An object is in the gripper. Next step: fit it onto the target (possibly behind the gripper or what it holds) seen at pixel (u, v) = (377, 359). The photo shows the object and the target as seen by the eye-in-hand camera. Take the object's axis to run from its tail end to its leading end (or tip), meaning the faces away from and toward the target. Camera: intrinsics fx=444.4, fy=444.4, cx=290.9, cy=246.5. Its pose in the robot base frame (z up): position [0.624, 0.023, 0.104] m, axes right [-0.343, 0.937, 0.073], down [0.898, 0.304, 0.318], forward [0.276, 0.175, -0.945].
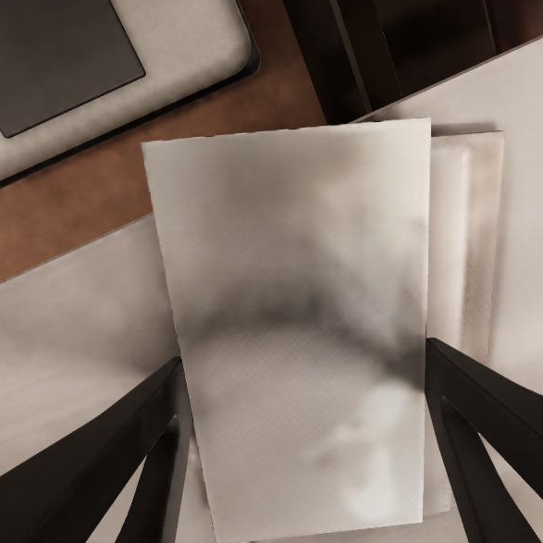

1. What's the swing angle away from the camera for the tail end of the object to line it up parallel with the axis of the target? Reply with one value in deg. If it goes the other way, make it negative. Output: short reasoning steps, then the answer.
Leading end at (305, 359)
10 mm back along its center line: (309, 383)
If it were straight, that would be at (309, 383)
The difference has a component of 0.0 px toward the camera
At about 3.63 px/mm, that's 0.0 / 3.63 = 0.0 mm
Its tail end leans asin(0.0 / 10) = 0° that way
So: 0
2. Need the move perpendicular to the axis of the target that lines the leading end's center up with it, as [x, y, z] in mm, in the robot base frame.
[-3.8, 19.6, 0.0]
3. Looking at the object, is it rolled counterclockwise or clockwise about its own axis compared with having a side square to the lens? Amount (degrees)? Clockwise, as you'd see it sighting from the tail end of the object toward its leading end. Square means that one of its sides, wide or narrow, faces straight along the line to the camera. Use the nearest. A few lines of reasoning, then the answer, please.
Across its leading end, its midline runs from (186, 371) to (422, 347)
Square to the camera, that would run from (187, 377) to (422, 341)
So it's rolled about 3° clockwise
So: clockwise, 3°
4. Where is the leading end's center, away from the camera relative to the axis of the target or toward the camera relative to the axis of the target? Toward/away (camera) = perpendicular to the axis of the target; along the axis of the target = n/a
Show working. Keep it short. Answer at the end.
Leading end at (305, 359), target at (377, 359)
Gap along the axis ≈ 3.3 mm
Pushed straight on, it lands at (304, 352)
Its miss has a component of 29.1 px toward the camera
Scale that way ≈ 3.25 px/mm
Offset = 29.1 / 3.25 = 9.0 mm
So: toward
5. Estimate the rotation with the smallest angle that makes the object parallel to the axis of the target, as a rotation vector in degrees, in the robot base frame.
[-1, -1, 0]
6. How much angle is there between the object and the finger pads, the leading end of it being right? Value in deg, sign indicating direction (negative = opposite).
-3
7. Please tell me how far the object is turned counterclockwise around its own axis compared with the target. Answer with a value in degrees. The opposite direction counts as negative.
1
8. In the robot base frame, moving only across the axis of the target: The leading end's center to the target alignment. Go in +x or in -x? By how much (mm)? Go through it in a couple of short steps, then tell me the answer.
Move right ≈ 17.8 mm, along [-0.61, 0.79, 0.00]
Move away from the camera ≈ 8.9 mm, along [0.79, 0.61, 0.00]
x: 17.8 × -0.61 + 8.9 × 0.79 = -3.8 mm
So: -x, 3.8 mm
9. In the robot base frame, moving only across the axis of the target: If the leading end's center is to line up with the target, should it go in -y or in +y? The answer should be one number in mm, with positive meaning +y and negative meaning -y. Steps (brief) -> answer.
Move right ≈ 17.8 mm, along [-0.61, 0.79, 0.00]
Move away from the camera ≈ 8.9 mm, along [0.79, 0.61, 0.00]
y: 17.8 × 0.79 + 8.9 × 0.61 = 19.5 mm
So: 19.5
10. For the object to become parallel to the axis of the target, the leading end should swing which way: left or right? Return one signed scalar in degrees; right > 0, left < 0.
-1
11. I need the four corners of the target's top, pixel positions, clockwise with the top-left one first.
(239, 151), (507, 129), (475, 508), (280, 531)
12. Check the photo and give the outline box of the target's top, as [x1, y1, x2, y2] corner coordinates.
[239, 129, 507, 531]
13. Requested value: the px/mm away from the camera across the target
3.2
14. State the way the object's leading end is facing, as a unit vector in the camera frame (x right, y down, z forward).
[-0.06, -0.32, 0.94]
